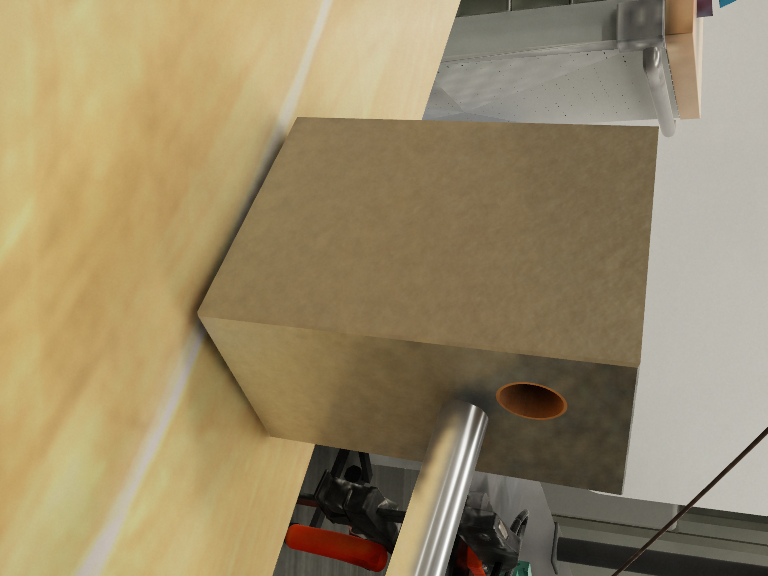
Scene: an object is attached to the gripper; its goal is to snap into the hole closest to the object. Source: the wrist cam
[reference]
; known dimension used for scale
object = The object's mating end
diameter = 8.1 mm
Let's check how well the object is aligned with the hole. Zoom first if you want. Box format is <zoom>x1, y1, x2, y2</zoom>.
<zoom>340, 290, 600, 550</zoom>
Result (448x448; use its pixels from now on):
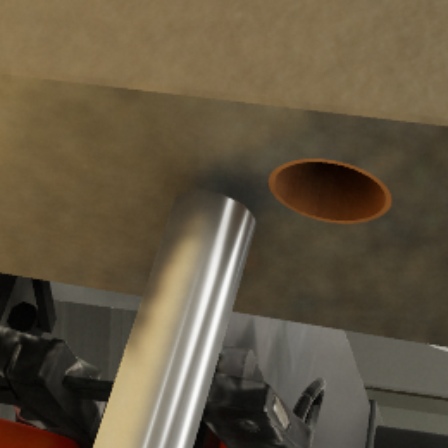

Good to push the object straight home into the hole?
Not yet. Swing the object's back end 4° right, pivoting on its leading end. Shift the object 9.8 mm right and 4.1 mm toward the camera. Then guide it straight in.

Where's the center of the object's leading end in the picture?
[216, 209]

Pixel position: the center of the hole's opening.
[329, 192]

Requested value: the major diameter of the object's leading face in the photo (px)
85

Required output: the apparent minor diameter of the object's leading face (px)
39

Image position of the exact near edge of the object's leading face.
[218, 188]

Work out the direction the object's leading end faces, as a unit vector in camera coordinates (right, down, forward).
[0.32, -0.76, 0.56]

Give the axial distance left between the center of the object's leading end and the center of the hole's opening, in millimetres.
2.1

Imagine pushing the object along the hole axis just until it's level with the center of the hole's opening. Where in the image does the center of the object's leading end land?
[220, 190]
